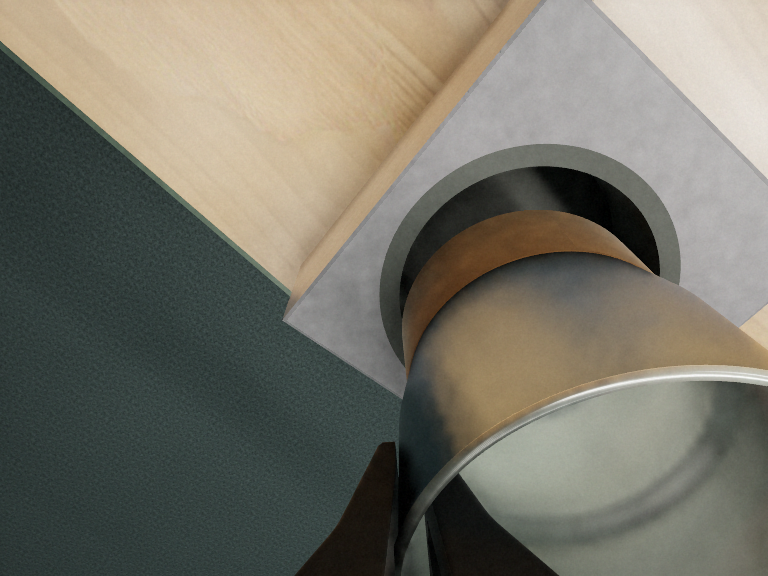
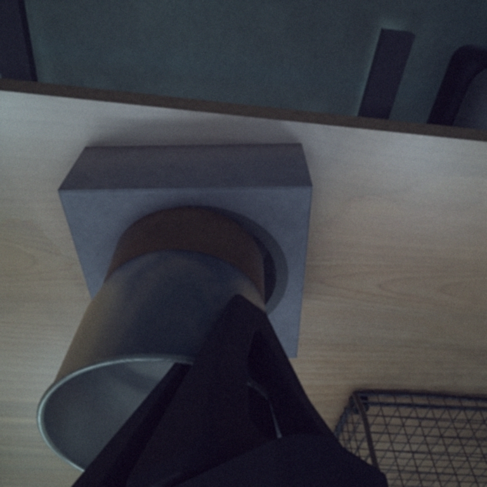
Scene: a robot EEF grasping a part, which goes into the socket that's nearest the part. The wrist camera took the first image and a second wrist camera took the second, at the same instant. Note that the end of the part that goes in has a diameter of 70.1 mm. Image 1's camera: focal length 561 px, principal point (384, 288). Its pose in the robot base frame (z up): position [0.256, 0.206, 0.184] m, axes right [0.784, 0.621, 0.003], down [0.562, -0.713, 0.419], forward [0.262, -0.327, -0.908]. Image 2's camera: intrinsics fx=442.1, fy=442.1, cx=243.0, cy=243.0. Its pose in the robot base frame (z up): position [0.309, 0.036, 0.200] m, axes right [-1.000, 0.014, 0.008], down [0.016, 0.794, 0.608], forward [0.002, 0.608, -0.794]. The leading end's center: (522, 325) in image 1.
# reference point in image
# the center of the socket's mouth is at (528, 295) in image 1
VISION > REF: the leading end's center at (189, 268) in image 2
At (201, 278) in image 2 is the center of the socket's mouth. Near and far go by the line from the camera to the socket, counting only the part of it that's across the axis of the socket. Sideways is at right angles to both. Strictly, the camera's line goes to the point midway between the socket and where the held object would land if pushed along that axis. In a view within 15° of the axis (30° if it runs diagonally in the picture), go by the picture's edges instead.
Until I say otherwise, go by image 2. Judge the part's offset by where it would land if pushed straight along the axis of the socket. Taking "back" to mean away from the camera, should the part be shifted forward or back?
back
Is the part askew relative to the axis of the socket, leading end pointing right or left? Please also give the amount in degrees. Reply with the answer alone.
0°
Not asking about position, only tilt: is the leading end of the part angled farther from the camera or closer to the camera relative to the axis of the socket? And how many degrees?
0°
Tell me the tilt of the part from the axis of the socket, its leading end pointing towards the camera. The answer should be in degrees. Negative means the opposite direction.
0
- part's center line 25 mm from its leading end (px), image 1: (546, 375)
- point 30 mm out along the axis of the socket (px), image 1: (559, 350)
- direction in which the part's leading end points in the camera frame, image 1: [-0.01, -0.43, 0.90]
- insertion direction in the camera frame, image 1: [0.00, -0.42, 0.91]
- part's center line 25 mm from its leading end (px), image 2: (183, 307)
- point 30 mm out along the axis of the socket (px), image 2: (196, 326)
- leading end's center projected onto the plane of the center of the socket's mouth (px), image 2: (189, 267)
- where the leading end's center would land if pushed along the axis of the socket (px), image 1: (521, 323)
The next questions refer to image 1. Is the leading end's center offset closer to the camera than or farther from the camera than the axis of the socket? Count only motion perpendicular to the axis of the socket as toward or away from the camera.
farther
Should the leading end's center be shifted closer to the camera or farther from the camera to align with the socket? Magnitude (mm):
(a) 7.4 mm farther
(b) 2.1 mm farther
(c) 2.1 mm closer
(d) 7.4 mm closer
d
